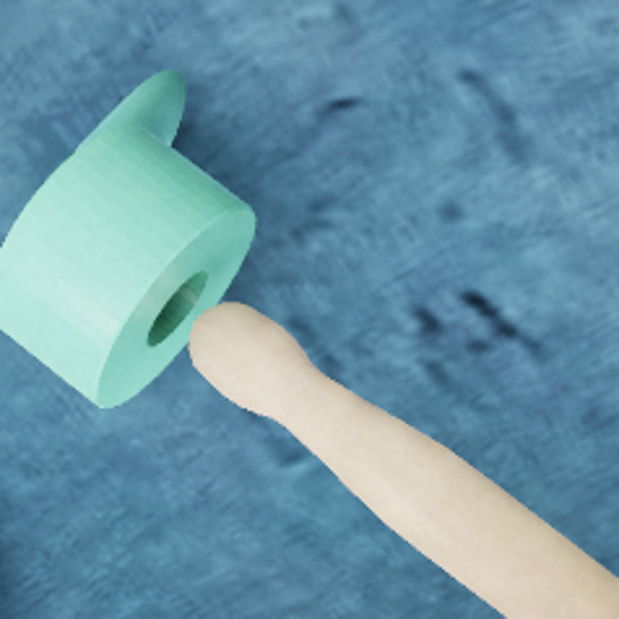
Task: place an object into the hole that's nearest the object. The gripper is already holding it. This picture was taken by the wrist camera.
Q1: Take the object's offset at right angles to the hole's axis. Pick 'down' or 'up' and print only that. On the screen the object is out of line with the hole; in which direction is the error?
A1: up
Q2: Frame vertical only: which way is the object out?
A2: Toward the top
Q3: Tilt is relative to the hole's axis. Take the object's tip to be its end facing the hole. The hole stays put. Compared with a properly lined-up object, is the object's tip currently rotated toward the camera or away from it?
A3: The tip is rotated 8.5° away from the camera.
